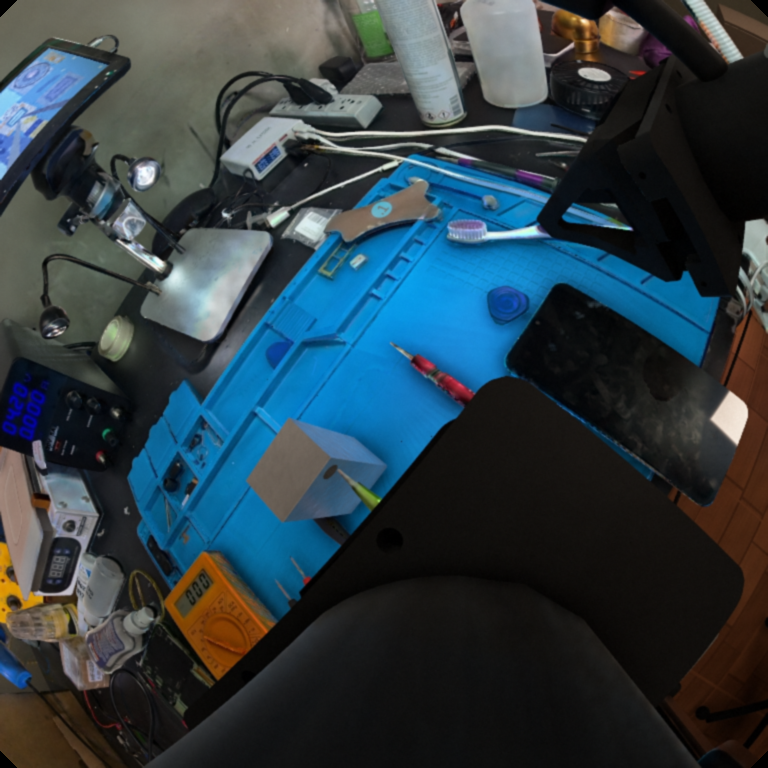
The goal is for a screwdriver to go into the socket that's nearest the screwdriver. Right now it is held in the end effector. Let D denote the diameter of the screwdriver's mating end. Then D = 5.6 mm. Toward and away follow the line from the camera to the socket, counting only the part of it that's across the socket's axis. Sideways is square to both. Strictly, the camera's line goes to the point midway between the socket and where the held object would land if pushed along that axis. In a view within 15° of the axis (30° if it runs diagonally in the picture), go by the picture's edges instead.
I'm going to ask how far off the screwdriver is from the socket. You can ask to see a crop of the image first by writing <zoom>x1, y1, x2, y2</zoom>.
<zoom>310, 440, 410, 540</zoom>
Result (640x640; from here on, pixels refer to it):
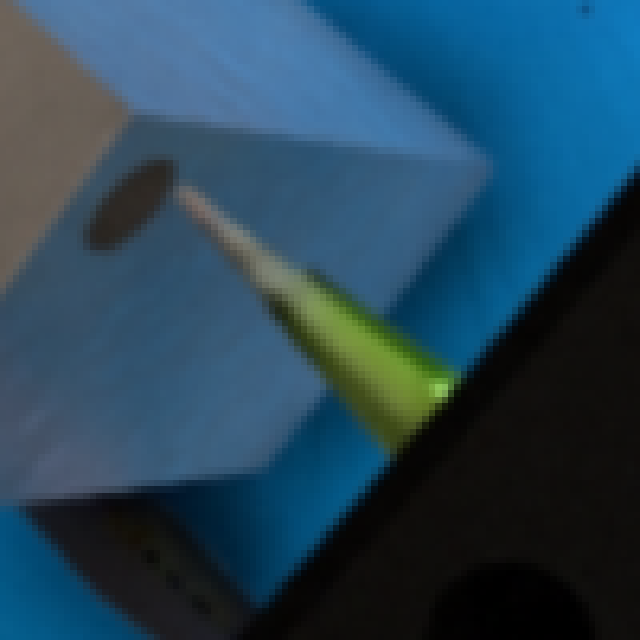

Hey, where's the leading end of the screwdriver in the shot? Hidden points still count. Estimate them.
[179, 190]

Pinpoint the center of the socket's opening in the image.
[131, 205]

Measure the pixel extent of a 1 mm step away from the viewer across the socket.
5.4

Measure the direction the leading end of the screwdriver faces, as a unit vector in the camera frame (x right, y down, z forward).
[-0.72, -0.55, 0.42]

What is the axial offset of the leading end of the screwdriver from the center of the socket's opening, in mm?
3.0

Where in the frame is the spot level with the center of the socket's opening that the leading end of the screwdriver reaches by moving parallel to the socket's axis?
[151, 163]

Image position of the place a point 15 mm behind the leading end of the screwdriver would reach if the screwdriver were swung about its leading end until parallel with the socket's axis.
[331, 327]
